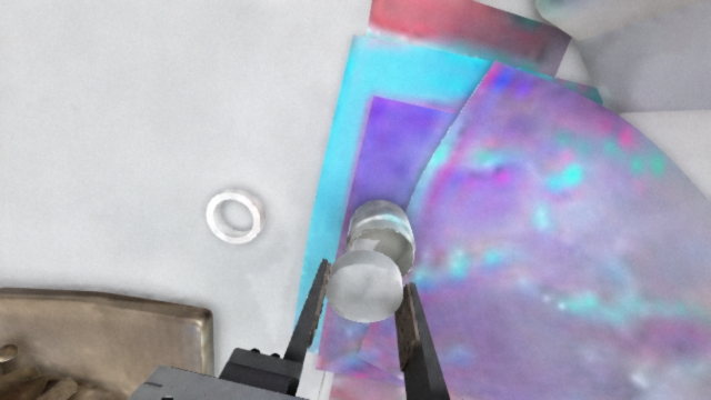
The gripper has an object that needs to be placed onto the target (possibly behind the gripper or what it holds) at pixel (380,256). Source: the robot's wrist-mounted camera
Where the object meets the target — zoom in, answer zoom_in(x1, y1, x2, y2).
zoom_in(280, 200, 440, 360)
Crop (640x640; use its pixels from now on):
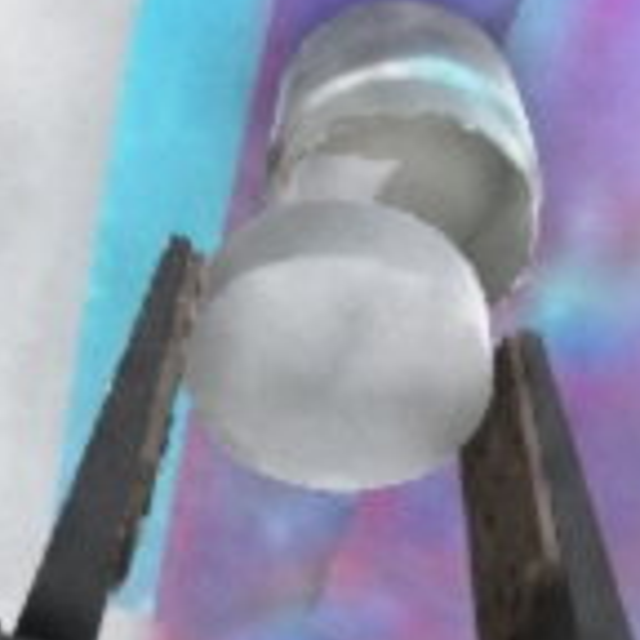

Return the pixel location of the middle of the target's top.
(403, 227)

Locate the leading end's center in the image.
(339, 315)

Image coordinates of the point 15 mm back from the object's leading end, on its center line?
(335, 380)

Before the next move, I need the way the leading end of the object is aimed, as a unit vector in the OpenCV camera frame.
[0.07, -0.44, 0.90]

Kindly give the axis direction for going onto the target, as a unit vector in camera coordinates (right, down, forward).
[0.06, -0.31, 0.95]

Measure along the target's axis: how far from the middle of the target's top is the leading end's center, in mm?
6.1 mm

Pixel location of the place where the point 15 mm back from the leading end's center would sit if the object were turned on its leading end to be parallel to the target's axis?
(336, 369)

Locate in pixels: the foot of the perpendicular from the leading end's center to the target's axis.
(404, 246)

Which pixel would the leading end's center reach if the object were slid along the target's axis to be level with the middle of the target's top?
(339, 295)

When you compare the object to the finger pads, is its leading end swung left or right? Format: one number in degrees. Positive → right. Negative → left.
0

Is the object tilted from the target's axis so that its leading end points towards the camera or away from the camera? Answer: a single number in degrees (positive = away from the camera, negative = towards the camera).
-8

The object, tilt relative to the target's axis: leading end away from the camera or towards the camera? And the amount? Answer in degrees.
Towards, 8°

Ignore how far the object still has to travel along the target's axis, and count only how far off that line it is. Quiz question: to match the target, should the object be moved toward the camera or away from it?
Toward it

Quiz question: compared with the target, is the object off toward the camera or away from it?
Away from it
